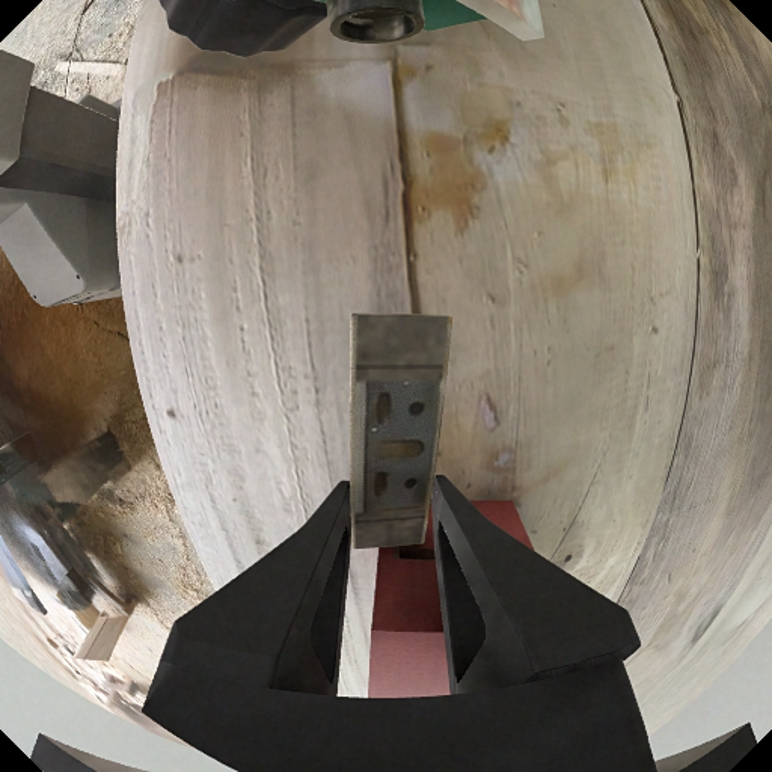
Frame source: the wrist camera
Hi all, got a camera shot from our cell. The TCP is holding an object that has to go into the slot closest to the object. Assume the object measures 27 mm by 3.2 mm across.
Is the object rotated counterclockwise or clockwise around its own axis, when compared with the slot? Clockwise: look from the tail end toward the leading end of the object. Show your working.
Across its leading end, its midline runs from x=350, y=546 to x=423, y=540
Matched to the slot, that would run from x=351, y=541 to x=424, y=545
So it's rolled about 12° counterclockwise
Final answer: Counterclockwise
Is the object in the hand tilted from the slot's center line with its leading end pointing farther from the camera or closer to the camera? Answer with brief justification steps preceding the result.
Leading end at x=387, y=544
50 mm back along its center line: x=396, y=424
If it were straight, that would be at x=396, y=419
The difference has a component of 4.2 px closer to the camera
At about 1.36 px/mm, that's 4.2 / 1.36 = 3.1 mm
Its tail end leans asin(3.1 / 50) = 4° that way, so its leading end points farther from the camera
Final answer: Farther
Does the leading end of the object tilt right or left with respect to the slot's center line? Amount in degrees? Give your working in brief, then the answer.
Leading end at x=387, y=544
50 mm back along its center line: x=396, y=424
If it were straight, that would be at x=396, y=419
The difference has a component of 0.4 px right
At about 3.37 px/mm, that's 0.4 / 3.37 = 0.1 mm
Its tail end leans asin(0.1 / 50) = 0° that way
Final answer: 0°
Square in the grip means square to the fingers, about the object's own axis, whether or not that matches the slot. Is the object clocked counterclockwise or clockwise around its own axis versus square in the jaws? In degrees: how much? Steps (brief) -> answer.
Across its leading end, its midline runs from x=350, y=546 to x=423, y=540
Square in the fingers, that would run from x=350, y=542 to x=424, y=544
So it's rolled about 9° counterclockwise
Final answer: Counterclockwise, 9°
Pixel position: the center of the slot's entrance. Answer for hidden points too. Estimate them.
x=439, y=554
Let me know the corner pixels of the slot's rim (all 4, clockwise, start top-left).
x=399, y=547, x=477, y=549, x=480, y=559, x=399, y=558
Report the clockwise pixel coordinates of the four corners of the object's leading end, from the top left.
x=350, y=543, x=422, y=537, x=424, y=543, x=351, y=549
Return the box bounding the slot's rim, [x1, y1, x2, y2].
[399, 547, 480, 559]
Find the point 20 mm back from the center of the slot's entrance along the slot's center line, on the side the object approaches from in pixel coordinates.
x=447, y=512
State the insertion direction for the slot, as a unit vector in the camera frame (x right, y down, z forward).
[-0.05, 0.95, 0.30]
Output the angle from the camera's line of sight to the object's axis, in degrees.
44°
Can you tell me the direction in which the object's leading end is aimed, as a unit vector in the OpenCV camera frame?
[-0.05, 0.93, 0.36]
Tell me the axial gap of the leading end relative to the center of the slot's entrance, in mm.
1.4 mm
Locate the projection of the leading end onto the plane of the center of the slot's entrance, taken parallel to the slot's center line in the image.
x=387, y=546
